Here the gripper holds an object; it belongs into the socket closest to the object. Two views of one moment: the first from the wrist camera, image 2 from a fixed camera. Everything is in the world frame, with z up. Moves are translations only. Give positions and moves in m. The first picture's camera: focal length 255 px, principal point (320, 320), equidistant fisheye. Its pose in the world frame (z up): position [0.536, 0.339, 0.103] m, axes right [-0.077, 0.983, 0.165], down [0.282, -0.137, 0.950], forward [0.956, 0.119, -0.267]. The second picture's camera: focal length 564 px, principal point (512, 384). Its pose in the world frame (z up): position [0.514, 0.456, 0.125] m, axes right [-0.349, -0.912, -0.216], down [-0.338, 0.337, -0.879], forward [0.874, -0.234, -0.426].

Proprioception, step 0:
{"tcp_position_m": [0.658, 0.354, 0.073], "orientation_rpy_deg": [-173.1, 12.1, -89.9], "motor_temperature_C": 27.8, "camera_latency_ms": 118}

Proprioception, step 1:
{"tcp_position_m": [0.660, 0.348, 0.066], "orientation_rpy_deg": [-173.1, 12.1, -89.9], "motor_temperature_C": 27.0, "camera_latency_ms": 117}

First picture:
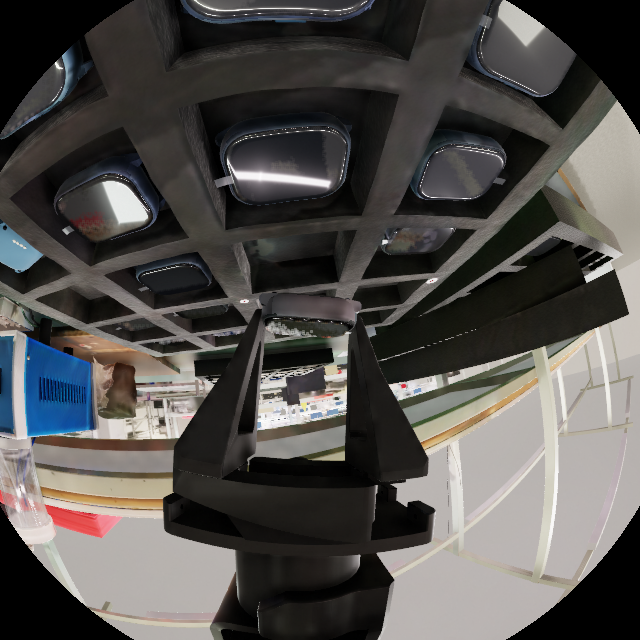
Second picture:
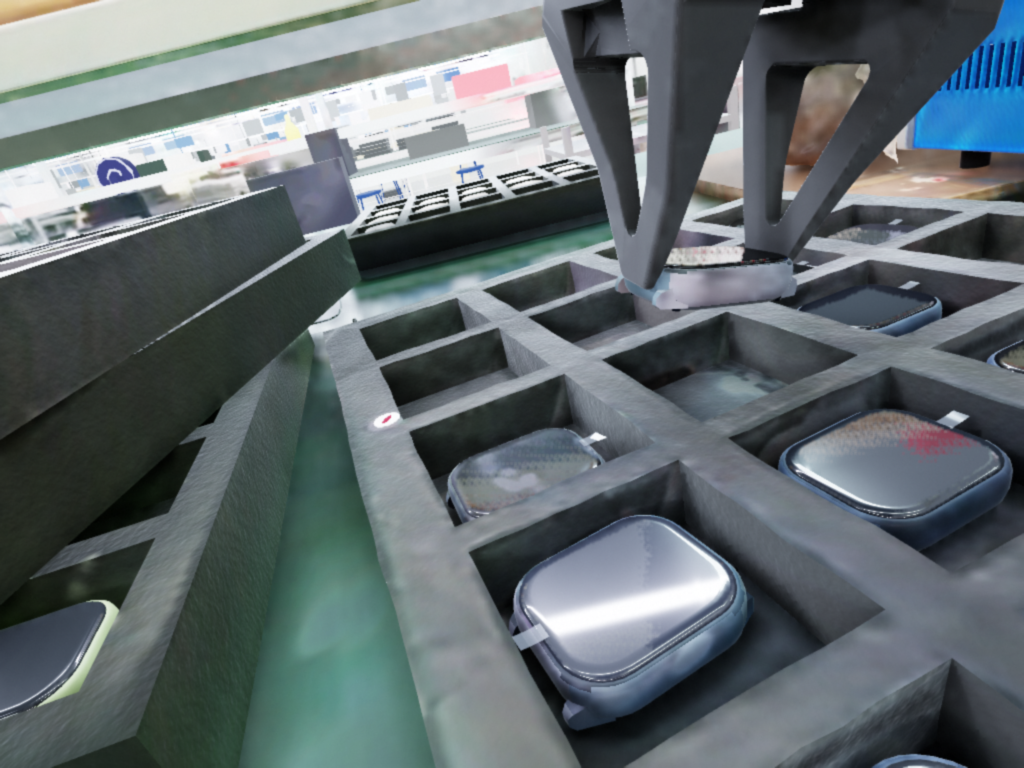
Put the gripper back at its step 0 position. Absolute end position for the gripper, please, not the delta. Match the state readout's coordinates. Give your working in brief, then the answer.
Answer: Now at [0.660, 0.348, 0.066]
Move by [-0.002, 0.006, 0.007]
x: 0.660 - 0.002 = 0.658
y: 0.348 + 0.006 = 0.354
z: 0.066 + 0.007 = 0.073
=> [0.658, 0.354, 0.073]
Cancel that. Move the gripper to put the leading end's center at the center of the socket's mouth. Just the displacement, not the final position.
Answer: [0.000, -0.004, -0.022]
